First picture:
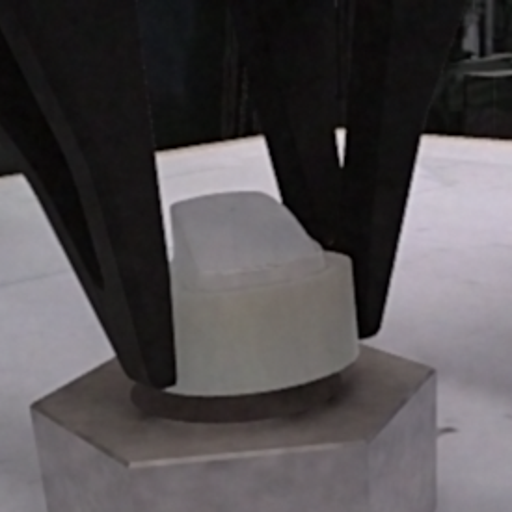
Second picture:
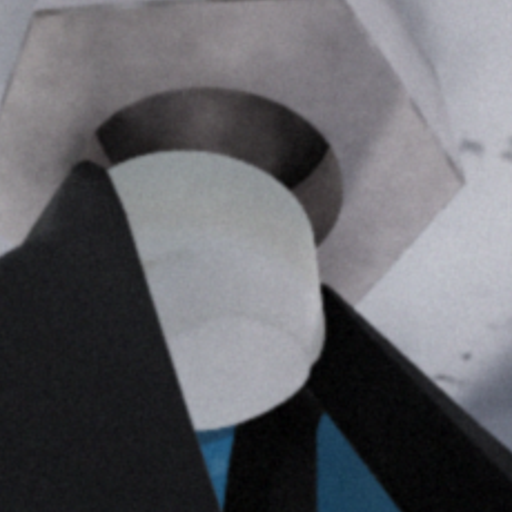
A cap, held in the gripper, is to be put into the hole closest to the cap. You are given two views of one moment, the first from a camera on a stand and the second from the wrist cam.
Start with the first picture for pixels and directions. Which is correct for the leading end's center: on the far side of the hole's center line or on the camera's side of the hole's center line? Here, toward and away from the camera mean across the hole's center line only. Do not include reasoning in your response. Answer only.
Camera's side
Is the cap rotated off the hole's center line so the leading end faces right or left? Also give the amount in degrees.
Right, 4°
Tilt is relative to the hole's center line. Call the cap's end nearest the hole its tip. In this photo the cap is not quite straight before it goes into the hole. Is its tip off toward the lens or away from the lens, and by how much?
Toward the lens, 3°
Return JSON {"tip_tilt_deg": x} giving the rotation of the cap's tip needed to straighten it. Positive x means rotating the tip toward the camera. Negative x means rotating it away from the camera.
{"tip_tilt_deg": -3}
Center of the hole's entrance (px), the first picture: (236, 384)
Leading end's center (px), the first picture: (255, 363)
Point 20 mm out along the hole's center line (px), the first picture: (225, 259)
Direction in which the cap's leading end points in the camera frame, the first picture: [0.12, 0.92, 0.36]
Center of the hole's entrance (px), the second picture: (209, 196)
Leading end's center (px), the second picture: (187, 254)
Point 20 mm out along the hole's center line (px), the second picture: (201, 324)
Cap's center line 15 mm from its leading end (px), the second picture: (181, 344)
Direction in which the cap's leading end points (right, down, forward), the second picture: [0.01, -0.65, 0.76]
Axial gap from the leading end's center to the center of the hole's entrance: 4.8 mm
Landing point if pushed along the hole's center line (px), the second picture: (189, 226)
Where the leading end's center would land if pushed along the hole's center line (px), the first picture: (257, 393)
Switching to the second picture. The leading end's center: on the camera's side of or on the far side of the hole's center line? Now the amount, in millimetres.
Far side, 5.6 mm
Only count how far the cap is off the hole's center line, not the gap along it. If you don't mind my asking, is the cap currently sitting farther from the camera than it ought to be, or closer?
farther
